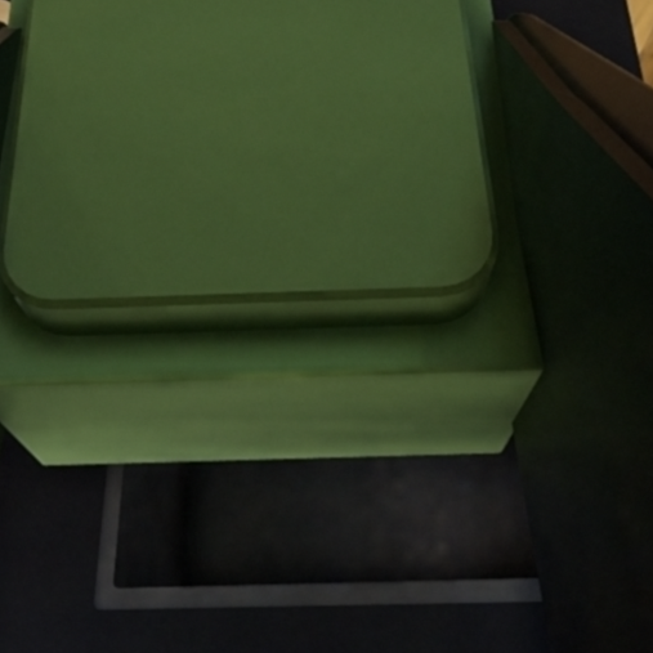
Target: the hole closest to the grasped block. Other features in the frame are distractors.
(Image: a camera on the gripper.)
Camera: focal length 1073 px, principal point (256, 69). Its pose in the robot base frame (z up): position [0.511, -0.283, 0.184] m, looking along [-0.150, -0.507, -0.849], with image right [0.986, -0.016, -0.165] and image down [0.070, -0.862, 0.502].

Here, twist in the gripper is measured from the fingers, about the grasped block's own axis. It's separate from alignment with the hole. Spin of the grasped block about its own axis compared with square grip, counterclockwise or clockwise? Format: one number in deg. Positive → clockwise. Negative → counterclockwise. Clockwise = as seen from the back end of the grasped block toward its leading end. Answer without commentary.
-1.9
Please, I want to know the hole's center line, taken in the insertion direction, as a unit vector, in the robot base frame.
[0.23, -0.86, -0.45]
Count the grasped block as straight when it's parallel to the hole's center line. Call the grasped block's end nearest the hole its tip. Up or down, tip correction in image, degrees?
Down 2.1°
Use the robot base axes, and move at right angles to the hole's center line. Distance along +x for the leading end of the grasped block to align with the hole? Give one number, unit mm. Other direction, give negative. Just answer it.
0.3
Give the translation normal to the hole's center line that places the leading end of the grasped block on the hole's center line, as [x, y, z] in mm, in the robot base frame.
[0.3, -1.6, 3.3]
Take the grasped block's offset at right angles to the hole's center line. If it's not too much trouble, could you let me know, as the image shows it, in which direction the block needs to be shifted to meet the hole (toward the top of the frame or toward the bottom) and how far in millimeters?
Toward the bottom of the frame, 3.7 mm
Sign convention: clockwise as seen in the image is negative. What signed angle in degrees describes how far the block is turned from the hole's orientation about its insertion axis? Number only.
2.1
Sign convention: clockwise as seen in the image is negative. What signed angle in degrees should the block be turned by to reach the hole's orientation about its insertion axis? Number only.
-2.1
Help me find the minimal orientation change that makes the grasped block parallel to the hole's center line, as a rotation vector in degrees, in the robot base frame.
[0, -7, 14]
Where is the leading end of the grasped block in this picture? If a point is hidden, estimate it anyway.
(264, 244)
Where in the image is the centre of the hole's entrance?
(319, 359)
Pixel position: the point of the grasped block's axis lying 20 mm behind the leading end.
(249, 113)
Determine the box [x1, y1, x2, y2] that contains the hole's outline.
[111, 152, 557, 588]
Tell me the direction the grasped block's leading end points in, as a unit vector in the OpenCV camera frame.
[0.05, 0.54, 0.84]
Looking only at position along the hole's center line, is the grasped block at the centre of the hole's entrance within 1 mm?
No
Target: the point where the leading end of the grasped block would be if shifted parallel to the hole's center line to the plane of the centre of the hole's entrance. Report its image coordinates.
(320, 317)
